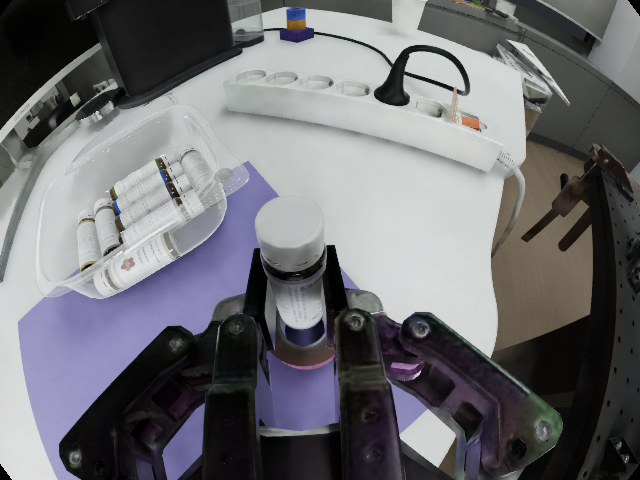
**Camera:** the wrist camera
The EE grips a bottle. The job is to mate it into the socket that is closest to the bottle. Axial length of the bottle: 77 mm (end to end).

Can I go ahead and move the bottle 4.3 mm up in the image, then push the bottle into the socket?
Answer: No. That move goes the wrong way. Tilt the bottle's back end 4.8 degrees down in the image, pivoting on its lower end. Shift the bottle 4.3 mm down in the image. Then guide it straight in.
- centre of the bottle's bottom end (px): [301, 310]
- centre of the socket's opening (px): [303, 322]
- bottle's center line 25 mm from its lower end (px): [298, 291]
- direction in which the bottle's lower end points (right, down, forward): [-0.01, 0.58, 0.81]
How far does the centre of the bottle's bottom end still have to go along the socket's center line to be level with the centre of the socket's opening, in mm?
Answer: Can't tell exactly from nearly end-on: about 0 to 14 mm. A side view would settle it.
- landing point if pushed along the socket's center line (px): [302, 315]
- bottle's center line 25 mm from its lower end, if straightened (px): [298, 296]
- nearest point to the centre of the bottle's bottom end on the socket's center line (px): [303, 318]
